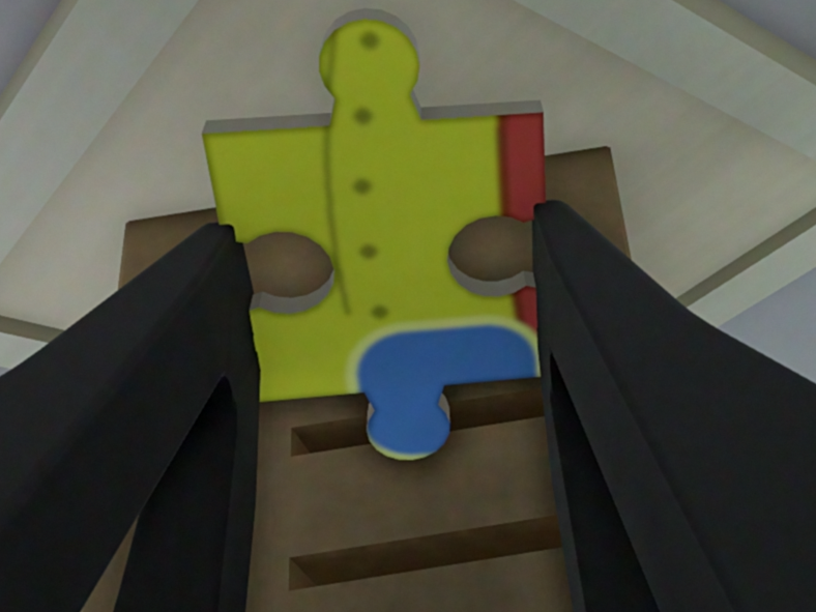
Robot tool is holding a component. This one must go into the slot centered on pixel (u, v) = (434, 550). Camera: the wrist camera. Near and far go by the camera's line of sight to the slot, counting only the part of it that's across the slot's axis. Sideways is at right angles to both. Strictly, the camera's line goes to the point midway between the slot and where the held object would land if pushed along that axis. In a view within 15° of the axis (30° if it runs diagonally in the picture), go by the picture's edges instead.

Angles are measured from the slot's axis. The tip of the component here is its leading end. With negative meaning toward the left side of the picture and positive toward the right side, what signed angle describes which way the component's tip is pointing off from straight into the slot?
-17°
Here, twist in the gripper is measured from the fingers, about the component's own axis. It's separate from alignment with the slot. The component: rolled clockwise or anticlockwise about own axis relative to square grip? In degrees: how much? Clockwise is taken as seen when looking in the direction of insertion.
0°
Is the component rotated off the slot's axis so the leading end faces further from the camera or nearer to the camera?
nearer
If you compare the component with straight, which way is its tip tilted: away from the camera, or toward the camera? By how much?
Toward the camera, 20 degrees
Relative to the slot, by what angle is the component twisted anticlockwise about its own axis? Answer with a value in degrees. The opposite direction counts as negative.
1
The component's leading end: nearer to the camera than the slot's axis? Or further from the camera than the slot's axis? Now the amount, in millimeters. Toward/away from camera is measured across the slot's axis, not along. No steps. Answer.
9 mm further
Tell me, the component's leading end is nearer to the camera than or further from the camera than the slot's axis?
further
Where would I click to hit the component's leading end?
(411, 451)
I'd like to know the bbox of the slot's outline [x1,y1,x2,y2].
[288, 511, 581, 590]
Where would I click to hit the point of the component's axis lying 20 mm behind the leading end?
(394, 291)
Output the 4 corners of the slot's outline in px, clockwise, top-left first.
(289, 557), (576, 511), (581, 544), (288, 590)
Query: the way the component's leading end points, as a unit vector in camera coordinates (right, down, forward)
[0.01, 0.86, 0.51]
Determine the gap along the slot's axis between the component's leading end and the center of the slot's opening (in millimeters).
3
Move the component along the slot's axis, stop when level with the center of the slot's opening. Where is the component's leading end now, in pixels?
(417, 462)
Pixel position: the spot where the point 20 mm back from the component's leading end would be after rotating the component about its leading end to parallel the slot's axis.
(365, 364)
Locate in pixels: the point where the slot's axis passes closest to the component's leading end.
(428, 541)
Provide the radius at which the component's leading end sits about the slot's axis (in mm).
10
